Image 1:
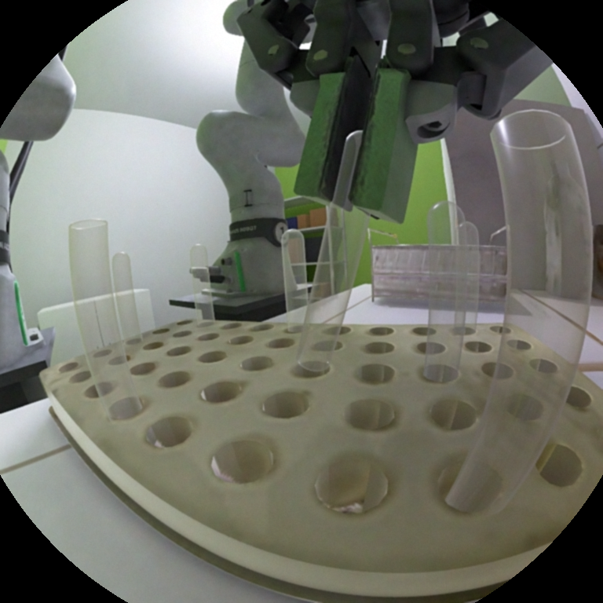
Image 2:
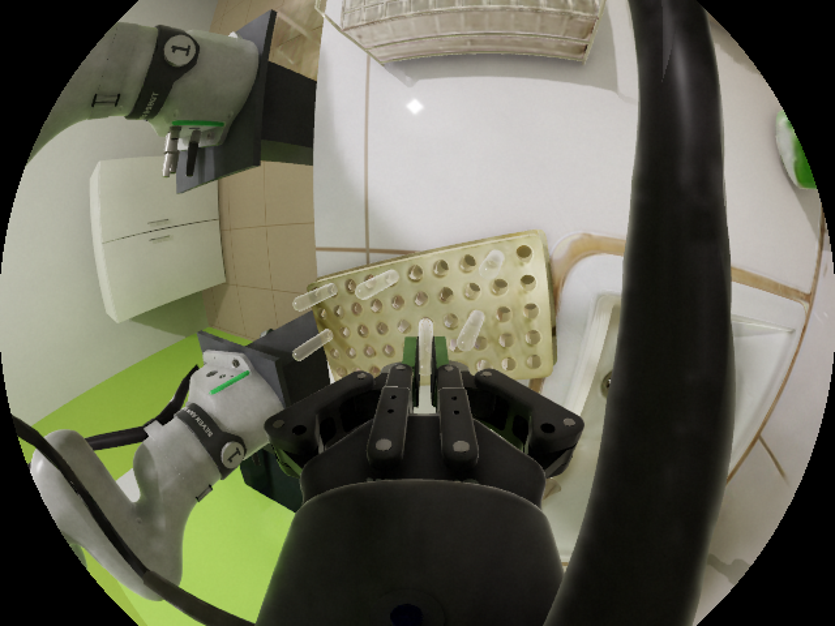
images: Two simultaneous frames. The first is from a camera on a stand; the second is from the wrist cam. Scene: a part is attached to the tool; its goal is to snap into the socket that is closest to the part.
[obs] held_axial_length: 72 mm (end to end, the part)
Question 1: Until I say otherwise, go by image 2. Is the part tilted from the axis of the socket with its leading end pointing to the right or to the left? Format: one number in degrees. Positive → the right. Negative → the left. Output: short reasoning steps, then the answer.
Leading end at (425, 324)
50 mm back along its center line: (425, 353)
If it were straight, that would be at (402, 352)
The difference has a component of 22.4 px to the right
At about 1.45 px/mm, that's 22.4 / 1.45 = 15.4 mm
Its back end leans asin(15.4 / 50) = 18° that way, so its leading end points to the left
Final answer: -18
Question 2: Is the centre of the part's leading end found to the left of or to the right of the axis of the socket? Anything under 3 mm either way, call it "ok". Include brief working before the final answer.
Leading end at (425, 324), socket at (426, 323)
Gap along the axis ≈ 2.7 mm
Pushed straight in, it lands at (426, 323)
Its miss has a component of 0.4 px to the right
Scale that way ≈ 1.17 px/mm
Offset = 0.4 / 1.17 = 0.3 mm
Final answer: ok
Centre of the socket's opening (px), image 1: (312, 368)
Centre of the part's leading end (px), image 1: (312, 361)
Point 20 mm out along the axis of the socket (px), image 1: (308, 310)
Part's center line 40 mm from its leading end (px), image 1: (343, 239)
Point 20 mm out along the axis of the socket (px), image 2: (418, 333)
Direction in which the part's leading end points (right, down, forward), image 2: [0.03, -0.34, 0.94]
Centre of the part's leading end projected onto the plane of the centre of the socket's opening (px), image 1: (313, 368)
